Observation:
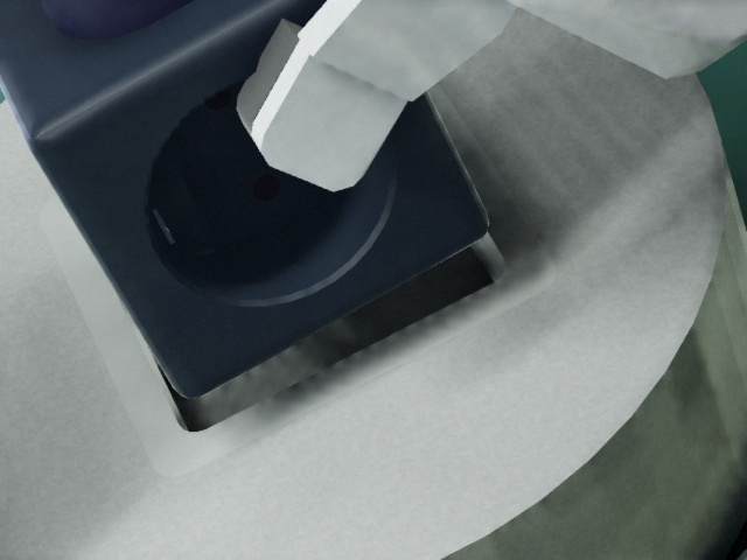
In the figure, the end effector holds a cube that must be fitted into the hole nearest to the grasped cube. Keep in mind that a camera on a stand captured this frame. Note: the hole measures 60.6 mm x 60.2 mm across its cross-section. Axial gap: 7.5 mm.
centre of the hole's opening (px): x=287, y=241
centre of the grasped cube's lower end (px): x=296, y=245
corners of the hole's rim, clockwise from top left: x=77, y=213, x=380, y=61, x=514, y=271, x=186, y=439
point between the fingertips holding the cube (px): x=222, y=70
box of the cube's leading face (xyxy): [116, 97, 493, 410]
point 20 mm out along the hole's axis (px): x=252, y=164
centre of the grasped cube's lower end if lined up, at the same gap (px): x=274, y=212
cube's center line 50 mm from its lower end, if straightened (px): x=201, y=38
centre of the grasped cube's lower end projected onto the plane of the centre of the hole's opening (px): x=309, y=274
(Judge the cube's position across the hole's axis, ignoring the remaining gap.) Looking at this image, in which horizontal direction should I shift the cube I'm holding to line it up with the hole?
To the left.
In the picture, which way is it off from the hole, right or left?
right
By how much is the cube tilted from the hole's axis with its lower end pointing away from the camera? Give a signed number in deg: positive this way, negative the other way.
-12
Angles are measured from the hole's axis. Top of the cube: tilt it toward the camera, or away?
Toward
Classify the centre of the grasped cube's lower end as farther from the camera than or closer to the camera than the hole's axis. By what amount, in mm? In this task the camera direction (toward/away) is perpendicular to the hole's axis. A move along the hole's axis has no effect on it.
closer, 9.3 mm
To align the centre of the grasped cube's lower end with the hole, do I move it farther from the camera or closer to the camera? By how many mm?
farther, 9.3 mm
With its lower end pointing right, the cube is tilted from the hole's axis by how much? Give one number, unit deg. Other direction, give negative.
3
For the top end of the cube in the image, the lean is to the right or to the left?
left
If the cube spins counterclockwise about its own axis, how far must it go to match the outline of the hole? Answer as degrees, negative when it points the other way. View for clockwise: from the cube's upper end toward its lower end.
-1
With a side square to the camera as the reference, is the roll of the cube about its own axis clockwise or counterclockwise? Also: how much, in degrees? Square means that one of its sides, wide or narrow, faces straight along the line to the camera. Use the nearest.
counterclockwise, 1 degree
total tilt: 13 degrees
